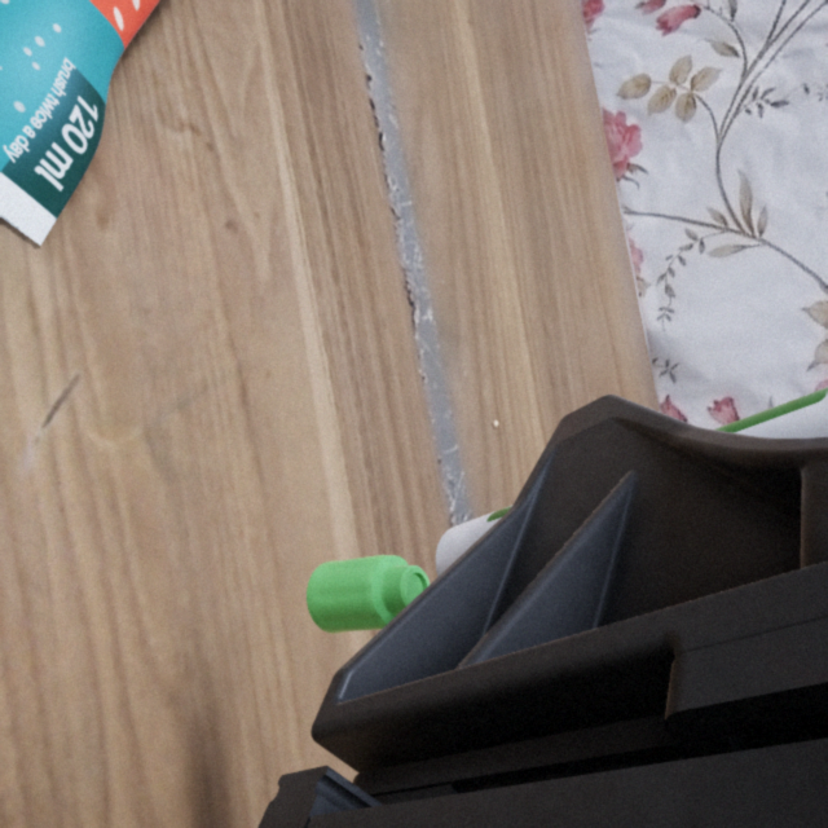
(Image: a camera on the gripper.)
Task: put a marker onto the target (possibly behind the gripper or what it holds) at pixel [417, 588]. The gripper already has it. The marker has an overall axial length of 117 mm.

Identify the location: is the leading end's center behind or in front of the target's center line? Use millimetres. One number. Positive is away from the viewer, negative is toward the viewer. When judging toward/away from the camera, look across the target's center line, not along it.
-12.1
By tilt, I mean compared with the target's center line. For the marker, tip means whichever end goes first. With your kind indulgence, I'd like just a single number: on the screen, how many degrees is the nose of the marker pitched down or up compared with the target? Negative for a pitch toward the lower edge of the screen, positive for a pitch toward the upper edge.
-6.9°
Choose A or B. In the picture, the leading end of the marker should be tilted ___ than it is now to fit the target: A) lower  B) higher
B
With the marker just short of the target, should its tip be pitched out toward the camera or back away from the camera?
Out toward the camera
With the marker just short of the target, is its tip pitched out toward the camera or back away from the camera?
Back away from the camera
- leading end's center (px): x=467, y=568
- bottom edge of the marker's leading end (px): x=476, y=611
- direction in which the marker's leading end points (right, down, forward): [-0.60, 0.33, 0.73]
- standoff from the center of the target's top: 23.4 mm
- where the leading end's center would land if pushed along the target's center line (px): x=380, y=577
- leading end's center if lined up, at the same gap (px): x=503, y=579
